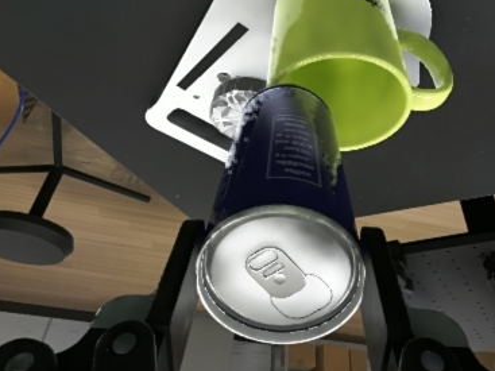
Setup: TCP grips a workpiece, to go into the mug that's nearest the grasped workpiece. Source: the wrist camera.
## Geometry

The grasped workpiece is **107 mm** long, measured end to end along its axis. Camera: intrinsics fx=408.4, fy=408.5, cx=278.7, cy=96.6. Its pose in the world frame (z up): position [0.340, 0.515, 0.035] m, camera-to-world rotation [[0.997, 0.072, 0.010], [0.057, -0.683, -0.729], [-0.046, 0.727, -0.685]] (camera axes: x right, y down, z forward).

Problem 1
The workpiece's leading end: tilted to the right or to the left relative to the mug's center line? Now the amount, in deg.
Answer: left, 2°

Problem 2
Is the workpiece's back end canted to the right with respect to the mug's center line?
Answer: yes

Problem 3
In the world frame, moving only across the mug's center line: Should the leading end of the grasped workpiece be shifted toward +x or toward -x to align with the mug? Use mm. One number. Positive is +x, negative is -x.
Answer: 30

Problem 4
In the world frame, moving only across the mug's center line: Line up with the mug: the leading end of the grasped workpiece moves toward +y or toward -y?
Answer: -y

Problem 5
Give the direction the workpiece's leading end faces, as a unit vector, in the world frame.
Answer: [0.02, -0.43, -0.90]

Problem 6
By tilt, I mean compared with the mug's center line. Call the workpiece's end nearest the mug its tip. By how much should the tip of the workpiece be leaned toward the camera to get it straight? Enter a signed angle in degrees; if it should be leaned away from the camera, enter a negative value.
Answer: 26°

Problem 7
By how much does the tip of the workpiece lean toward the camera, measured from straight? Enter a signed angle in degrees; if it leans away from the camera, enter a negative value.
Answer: -26°

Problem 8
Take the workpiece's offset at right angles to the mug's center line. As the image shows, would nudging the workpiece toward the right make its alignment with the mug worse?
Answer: No

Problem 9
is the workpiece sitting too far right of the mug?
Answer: no

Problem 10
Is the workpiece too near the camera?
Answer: Yes

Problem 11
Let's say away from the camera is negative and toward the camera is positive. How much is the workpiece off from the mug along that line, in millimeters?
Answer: +10 mm
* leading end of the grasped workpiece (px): (286, 127)
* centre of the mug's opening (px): (337, 109)
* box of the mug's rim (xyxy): [270, 58, 407, 149]
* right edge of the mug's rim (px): (406, 108)
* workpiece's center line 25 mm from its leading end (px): (285, 149)
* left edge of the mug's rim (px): (269, 110)
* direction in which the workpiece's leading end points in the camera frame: [0.03, -0.36, 0.93]
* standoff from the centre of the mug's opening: 21 mm
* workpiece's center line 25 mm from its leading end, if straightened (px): (284, 166)
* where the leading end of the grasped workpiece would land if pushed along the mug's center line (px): (287, 98)
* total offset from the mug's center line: 30 mm
